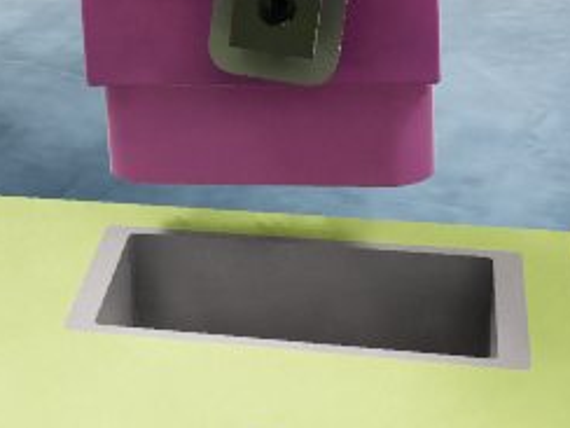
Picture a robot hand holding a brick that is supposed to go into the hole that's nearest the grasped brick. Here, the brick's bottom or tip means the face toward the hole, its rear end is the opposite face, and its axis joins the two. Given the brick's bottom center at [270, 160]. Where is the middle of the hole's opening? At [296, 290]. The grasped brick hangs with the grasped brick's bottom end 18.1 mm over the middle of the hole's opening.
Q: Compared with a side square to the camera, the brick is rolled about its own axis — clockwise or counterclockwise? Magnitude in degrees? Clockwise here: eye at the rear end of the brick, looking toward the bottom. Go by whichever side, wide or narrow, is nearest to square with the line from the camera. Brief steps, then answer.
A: Across its bottom, its midline runs from [116, 158] to [435, 161]
Square to the camera, that would run from [114, 164] to [434, 155]
So it's rolled about 6° clockwise
Final answer: 6° clockwise

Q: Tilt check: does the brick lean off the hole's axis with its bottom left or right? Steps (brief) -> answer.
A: Bottom at [270, 160]
10 mm back along its center line: [268, 110]
If it were straight, that would be at [270, 111]
The difference has a component of 2.1 px left
At about 5.45 px/mm, that's 2.1 / 5.45 = 0.4 mm
Its rear end leans asin(0.4 / 10) = 2° that way, so its bottom points right
Final answer: right

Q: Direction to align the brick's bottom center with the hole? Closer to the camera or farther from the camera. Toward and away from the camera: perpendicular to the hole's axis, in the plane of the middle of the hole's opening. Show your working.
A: Bottom at [270, 160], hole at [296, 290]
Gap along the axis ≈ 18.1 mm
Pushed straight in, it lands at [271, 246]
Its miss has a component of 42.8 px farther from the camera
Scale that way ≈ 2.48 px/mm
Offset = 42.8 / 2.48 = 17.3 mm
Final answer: closer

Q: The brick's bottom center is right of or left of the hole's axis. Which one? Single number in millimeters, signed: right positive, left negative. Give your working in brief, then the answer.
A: Bottom at [270, 160], hole at [296, 290]
Gap along the axis ≈ 18.1 mm
Pushed straight in, it lands at [271, 246]
Its miss has a component of 24.7 px left
Scale that way ≈ 5.47 px/mm
Offset = 24.7 / 5.47 = 4.5 mm
Final answer: -4.5

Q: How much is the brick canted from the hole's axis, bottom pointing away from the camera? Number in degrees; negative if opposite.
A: -4

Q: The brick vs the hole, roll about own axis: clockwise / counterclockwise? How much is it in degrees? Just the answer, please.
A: 0°

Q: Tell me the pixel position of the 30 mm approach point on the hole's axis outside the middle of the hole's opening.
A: [295, 138]

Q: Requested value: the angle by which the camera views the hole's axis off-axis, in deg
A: 62

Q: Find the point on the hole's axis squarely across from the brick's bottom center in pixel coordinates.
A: [296, 199]
